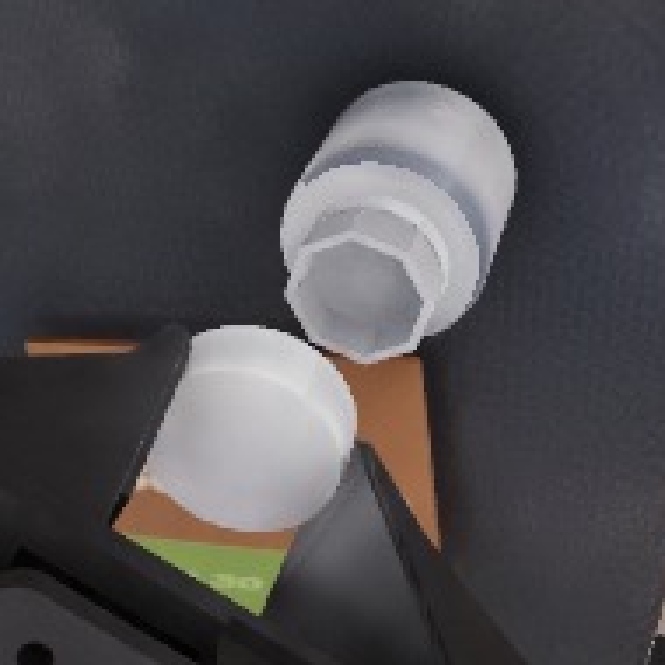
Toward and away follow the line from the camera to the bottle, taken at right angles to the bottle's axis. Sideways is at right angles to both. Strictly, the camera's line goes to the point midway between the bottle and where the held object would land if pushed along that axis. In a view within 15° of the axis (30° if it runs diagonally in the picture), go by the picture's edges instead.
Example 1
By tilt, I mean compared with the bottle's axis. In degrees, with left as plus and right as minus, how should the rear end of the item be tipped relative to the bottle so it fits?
+6°
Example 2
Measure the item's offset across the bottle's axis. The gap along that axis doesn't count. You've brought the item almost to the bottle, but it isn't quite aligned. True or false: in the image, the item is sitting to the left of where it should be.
True
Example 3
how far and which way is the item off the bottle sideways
5.2 mm left
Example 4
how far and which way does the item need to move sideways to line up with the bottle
5.2 mm right
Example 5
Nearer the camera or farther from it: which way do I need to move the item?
Nearer the camera.
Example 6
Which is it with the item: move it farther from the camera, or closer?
Move it closer to the camera, 8.7 mm.
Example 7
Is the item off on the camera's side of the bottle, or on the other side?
the other side
